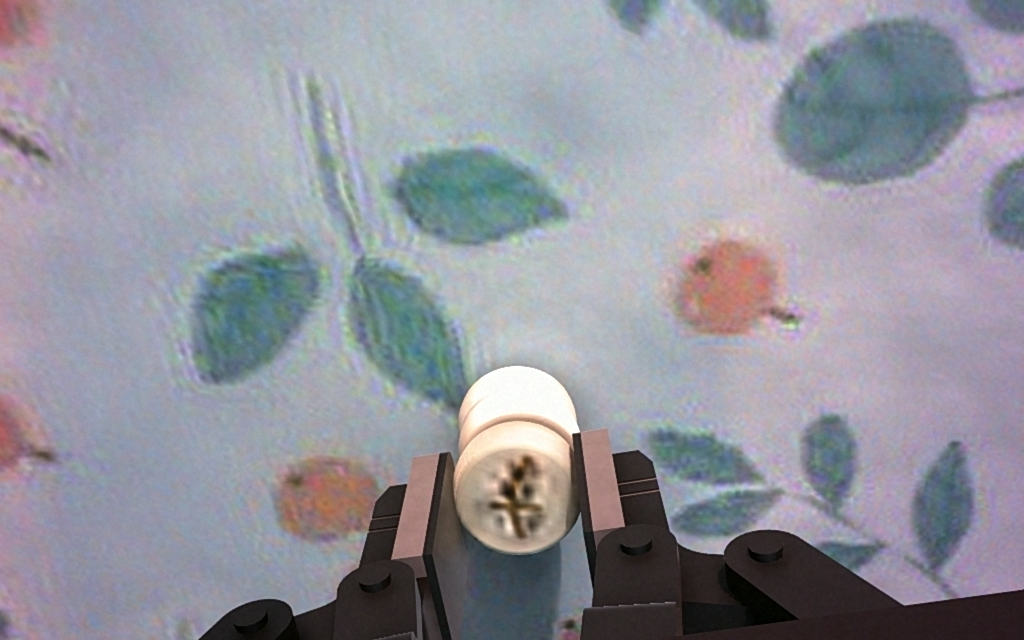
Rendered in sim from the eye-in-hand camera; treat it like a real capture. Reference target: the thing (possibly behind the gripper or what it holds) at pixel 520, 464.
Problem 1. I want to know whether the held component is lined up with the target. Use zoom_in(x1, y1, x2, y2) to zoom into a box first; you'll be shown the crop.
zoom_in(420, 360, 650, 590)
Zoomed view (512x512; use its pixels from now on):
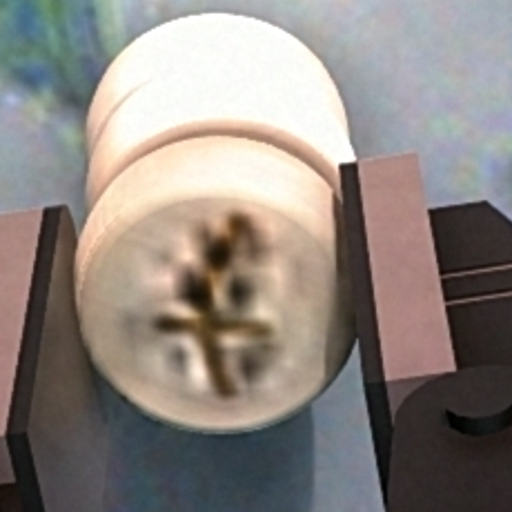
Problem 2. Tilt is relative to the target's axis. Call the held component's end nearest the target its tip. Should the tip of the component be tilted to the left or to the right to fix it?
The tip should be tilted to the left.
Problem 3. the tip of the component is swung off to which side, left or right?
right
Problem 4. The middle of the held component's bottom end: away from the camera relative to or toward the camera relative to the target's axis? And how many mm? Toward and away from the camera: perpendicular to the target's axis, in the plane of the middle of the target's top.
0 mm
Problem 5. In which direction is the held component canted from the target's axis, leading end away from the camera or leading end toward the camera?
Away
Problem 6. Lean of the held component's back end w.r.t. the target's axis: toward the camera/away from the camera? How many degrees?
Toward, 7 deg
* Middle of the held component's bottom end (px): x=220, y=258
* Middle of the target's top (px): x=223, y=231
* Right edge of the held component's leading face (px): x=359, y=257
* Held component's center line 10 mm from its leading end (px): x=217, y=312
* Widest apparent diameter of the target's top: 269 px
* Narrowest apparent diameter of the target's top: 225 px
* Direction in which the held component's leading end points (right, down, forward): [0.03, -0.32, 0.95]
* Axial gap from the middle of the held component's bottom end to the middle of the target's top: 4 mm
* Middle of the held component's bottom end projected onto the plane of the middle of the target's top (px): x=220, y=233
